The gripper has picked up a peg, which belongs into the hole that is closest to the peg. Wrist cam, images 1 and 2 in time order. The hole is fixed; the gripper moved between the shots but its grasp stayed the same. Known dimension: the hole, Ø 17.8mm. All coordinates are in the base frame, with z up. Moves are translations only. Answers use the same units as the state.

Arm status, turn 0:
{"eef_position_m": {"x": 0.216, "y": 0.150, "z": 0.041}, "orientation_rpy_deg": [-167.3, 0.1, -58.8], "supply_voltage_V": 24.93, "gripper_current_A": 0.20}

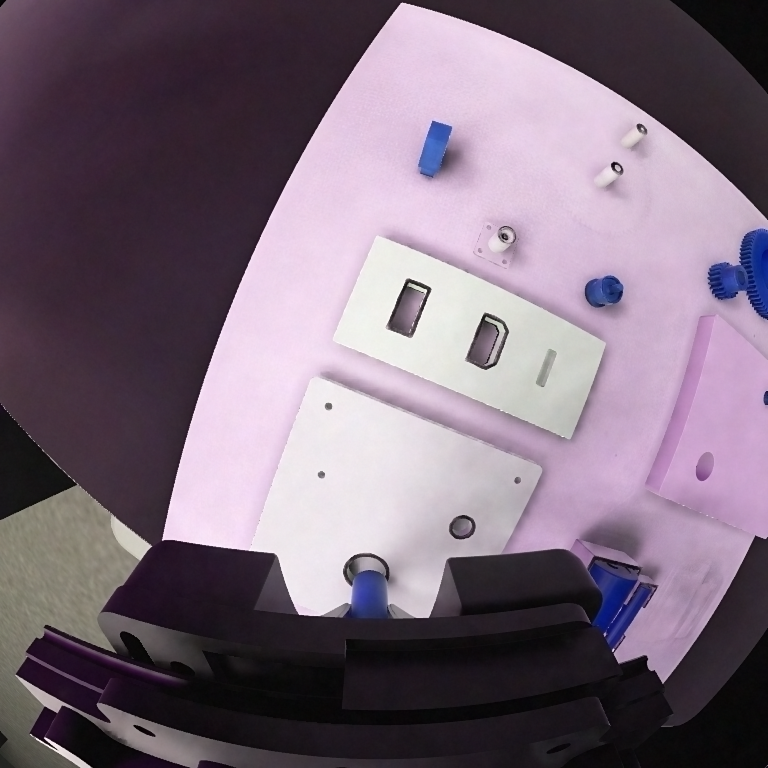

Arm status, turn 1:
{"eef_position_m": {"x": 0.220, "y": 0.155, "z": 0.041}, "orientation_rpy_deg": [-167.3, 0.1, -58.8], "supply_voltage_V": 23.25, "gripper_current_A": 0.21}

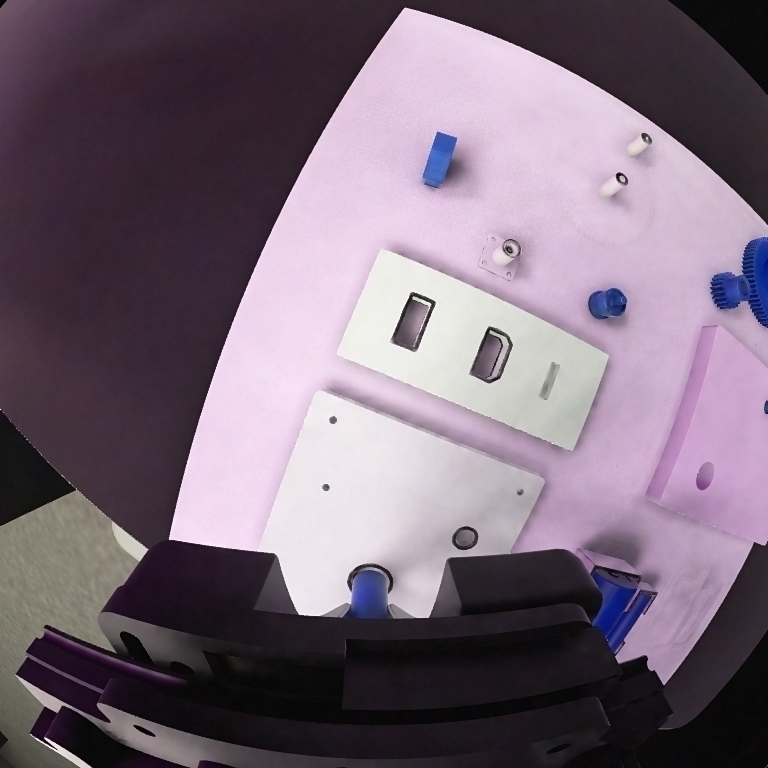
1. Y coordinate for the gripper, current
0.155
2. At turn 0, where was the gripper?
{"x": 0.216, "y": 0.150, "z": 0.041}
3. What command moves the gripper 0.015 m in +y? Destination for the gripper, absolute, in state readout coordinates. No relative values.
{"x": 0.220, "y": 0.170, "z": 0.041}
